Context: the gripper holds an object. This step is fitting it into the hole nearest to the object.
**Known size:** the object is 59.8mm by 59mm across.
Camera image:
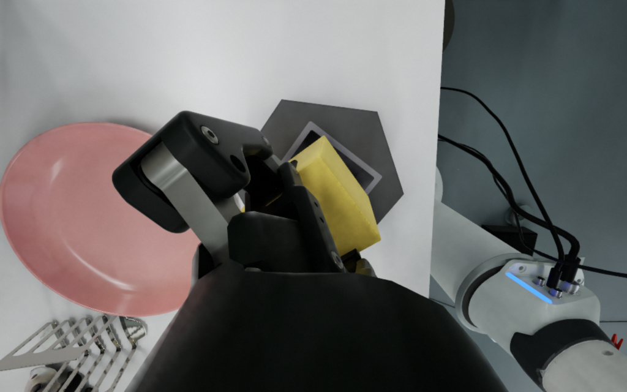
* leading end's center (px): (316, 188)
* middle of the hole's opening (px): (319, 186)
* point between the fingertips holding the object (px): (313, 202)
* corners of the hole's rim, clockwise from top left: (311, 129), (374, 177), (327, 235), (264, 195)
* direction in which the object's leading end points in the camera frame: [0.07, -0.39, 0.92]
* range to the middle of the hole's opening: 21.2 cm
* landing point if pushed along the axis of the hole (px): (315, 185)
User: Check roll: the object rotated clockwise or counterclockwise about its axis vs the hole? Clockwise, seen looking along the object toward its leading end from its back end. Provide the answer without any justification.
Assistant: clockwise
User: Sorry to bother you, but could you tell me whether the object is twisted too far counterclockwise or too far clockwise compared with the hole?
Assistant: Clockwise
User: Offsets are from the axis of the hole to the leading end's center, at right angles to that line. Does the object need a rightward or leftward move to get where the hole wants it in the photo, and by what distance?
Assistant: Rightward, 3.4 mm
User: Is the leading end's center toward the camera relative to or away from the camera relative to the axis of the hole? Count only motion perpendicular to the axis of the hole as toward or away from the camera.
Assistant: toward
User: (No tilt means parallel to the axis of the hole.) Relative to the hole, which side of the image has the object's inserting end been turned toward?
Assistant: Right
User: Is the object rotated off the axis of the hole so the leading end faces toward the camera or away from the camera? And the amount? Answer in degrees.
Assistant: toward, 2 degrees
